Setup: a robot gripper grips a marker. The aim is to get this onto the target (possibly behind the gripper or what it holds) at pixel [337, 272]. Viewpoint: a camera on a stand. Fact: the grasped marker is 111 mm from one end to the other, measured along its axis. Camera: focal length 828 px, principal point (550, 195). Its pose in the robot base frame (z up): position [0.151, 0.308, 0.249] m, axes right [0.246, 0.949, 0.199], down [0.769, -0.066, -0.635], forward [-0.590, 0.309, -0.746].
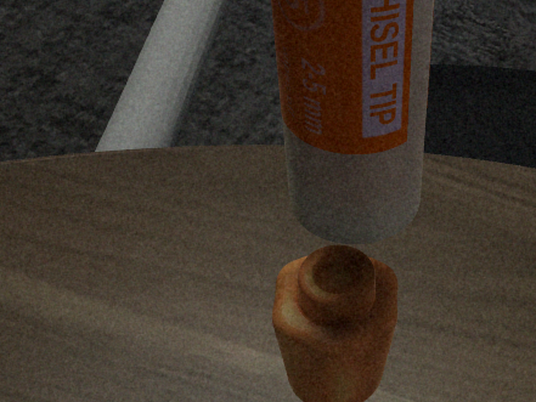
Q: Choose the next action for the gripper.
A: Tilt the marker's tail end 4.8° nearer to the camera, pivoting on its leading end. Move the marker 0.23 cm to the left and 0.49 cm nearer to the camera. Then slide it straight on.

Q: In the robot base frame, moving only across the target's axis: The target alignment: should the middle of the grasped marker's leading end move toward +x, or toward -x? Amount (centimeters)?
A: +x, 0.46 cm

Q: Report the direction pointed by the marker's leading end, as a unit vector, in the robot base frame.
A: [0.09, 0.02, -1.00]

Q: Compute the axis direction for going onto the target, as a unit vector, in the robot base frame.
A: [0.00, 0.00, -1.00]
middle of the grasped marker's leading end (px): (356, 197)
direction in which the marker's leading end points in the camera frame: [-0.16, 0.70, 0.70]
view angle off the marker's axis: 44.1°
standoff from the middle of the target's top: 1.12 cm
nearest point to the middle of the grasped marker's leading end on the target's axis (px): (337, 225)
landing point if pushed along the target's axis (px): (354, 245)
